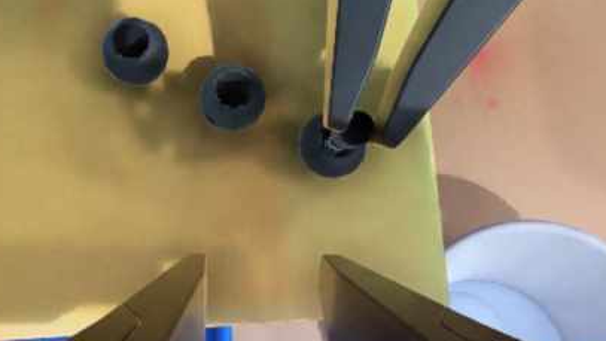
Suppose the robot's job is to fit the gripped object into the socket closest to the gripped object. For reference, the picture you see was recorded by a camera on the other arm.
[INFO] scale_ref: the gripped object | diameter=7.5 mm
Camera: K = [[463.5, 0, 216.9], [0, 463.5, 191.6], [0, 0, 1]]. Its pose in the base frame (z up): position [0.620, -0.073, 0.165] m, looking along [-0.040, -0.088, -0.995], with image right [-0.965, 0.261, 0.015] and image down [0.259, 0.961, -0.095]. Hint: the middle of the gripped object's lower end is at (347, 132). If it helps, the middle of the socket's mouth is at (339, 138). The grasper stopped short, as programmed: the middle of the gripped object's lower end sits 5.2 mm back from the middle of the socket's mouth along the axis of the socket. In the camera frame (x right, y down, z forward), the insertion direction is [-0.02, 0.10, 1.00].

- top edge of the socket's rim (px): (339, 120)
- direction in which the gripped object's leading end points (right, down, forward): [0.11, -0.05, 0.99]
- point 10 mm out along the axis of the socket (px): (351, 129)
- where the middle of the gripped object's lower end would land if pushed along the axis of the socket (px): (340, 137)
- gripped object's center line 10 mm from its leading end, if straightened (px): (360, 122)
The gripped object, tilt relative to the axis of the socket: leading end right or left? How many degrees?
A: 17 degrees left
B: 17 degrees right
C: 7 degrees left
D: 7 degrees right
D
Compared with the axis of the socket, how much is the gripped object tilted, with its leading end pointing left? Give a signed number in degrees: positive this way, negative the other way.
-7
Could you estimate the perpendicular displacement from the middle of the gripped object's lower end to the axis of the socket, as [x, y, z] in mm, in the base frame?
[0.4, 0.2, 0.0]
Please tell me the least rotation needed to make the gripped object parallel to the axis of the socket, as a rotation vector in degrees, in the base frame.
[6, -9, 0]
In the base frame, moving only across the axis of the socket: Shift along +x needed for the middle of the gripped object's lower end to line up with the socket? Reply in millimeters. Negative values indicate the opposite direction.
0.4
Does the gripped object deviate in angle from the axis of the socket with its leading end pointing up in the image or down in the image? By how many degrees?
8 degrees up
